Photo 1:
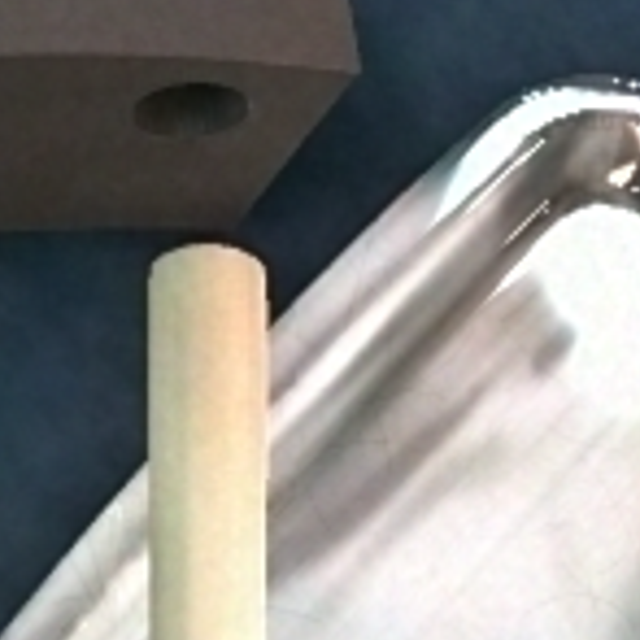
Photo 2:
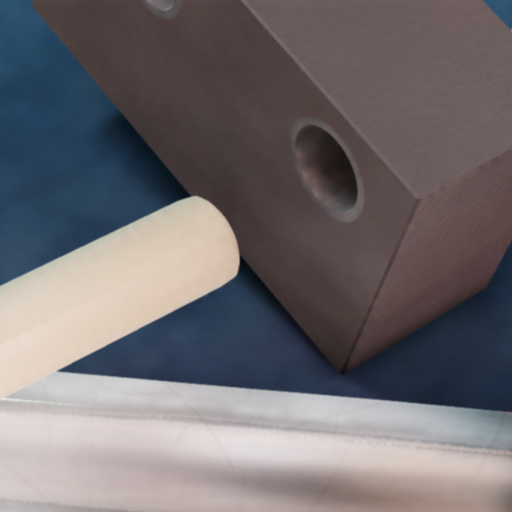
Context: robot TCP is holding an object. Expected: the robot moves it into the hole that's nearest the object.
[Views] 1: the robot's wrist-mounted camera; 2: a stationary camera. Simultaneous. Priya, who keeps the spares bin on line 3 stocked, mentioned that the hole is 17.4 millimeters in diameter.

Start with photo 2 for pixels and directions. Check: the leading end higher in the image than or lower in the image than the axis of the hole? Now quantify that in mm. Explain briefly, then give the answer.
Leading end at (222, 232), hole at (326, 169)
Gap along the axis ≈ 23.8 mm
Pushed straight in, it lands at (326, 178)
Its miss has a component of 7.8 px down in the image
Scale that way ≈ 5.52 px/mm
Offset = 7.8 / 5.52 = 1.4 mm
=> lower, 1.4 mm
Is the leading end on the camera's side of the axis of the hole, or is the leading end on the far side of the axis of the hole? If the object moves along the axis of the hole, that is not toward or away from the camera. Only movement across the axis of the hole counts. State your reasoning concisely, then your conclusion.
Photo 2: leading end at (222, 232), hole at (326, 169)
Photo 1: leading end at (207, 255), hole at (190, 111)
Let g be the gap along the axis, d the offset away from photo 2's camera, and s the offset downward in photo 2
s ≈ 1.4 mm
In photo 2 it looks 21.2 mm out along the axis: 0.86 g + 0.51 d = 21.2
In photo 1 it looks 0.2 mm across the axis (right is positive): -0.67 d + 0.74 s = 0.2
Solving: g = 23.9 mm, d = 1.2 mm
=> far side
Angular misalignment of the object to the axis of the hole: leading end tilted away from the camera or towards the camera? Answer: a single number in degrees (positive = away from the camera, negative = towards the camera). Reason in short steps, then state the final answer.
If it were straight, the object would be seen about 64° from end-on
It's seen about 70° from end-on
Its tail end leans 70 - 64 = 6° away from the camera, so its leading end points towards the camera
=> -6
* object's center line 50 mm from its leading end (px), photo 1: (207, 593)
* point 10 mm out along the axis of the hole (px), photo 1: (196, 167)
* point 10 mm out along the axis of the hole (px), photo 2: (283, 191)
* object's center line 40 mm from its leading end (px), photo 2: (16, 334)
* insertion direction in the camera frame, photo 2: [0.72, -0.45, 0.52]
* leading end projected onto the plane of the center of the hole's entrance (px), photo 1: (192, 117)
